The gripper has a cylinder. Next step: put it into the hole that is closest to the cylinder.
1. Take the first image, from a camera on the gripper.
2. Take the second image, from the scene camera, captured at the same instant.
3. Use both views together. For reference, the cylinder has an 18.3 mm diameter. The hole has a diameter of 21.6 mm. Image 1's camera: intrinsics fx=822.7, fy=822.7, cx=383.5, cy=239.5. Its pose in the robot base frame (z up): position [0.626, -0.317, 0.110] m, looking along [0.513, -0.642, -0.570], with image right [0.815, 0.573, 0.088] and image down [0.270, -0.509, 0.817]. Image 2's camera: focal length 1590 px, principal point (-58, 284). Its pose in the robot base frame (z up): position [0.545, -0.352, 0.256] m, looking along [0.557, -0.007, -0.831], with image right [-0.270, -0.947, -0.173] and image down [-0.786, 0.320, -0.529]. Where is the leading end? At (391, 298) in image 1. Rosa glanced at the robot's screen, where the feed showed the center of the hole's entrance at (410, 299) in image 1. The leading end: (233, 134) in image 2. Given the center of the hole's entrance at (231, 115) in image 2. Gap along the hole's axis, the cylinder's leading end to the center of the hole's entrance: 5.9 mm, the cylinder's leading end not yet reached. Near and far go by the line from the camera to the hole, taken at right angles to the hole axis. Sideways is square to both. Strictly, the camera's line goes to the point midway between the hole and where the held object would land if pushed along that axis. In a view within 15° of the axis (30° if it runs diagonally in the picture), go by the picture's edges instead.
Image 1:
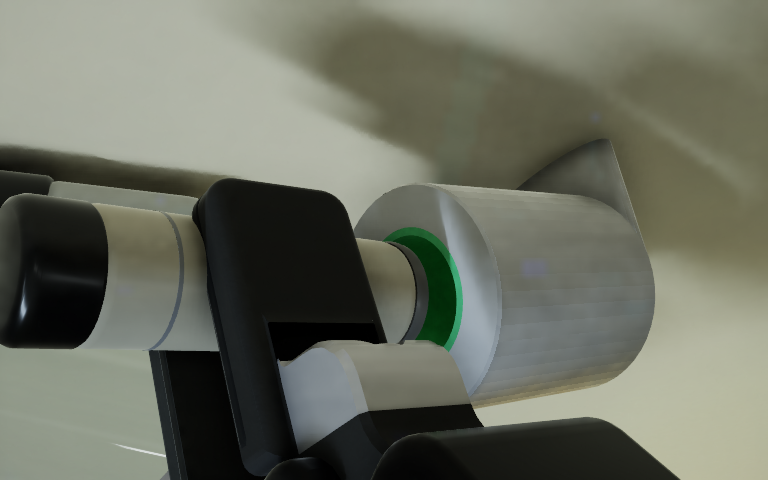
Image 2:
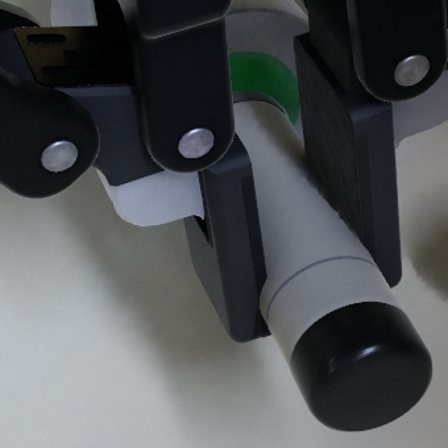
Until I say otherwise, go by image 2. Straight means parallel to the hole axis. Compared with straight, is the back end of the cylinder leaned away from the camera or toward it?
Away from the camera

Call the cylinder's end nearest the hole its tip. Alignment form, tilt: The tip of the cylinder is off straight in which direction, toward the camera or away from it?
The tip is off straight by 4° toward the camera.

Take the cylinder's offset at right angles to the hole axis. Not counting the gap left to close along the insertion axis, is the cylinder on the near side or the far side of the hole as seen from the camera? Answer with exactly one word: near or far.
near

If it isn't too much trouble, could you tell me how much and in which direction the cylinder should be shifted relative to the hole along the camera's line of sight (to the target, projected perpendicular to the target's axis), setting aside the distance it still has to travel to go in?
1.1 mm away from the camera

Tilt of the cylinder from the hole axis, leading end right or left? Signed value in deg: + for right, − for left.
3

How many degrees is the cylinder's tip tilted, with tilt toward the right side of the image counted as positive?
3°

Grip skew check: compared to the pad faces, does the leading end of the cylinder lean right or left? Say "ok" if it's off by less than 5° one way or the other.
ok

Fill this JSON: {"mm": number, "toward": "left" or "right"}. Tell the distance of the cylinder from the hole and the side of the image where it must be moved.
{"mm": 1.5, "toward": "right"}
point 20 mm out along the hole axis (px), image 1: (314, 303)
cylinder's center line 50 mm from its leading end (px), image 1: (87, 275)
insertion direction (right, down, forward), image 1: [0.75, 0.01, 0.66]
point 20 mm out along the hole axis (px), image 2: (275, 179)
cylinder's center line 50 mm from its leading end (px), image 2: (347, 342)
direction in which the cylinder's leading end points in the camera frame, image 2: [-0.19, -0.66, 0.72]
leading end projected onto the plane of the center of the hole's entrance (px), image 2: (220, 116)
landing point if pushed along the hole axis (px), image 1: (417, 297)

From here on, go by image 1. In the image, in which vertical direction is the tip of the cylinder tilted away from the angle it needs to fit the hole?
Down

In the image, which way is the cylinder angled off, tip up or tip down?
Tip down
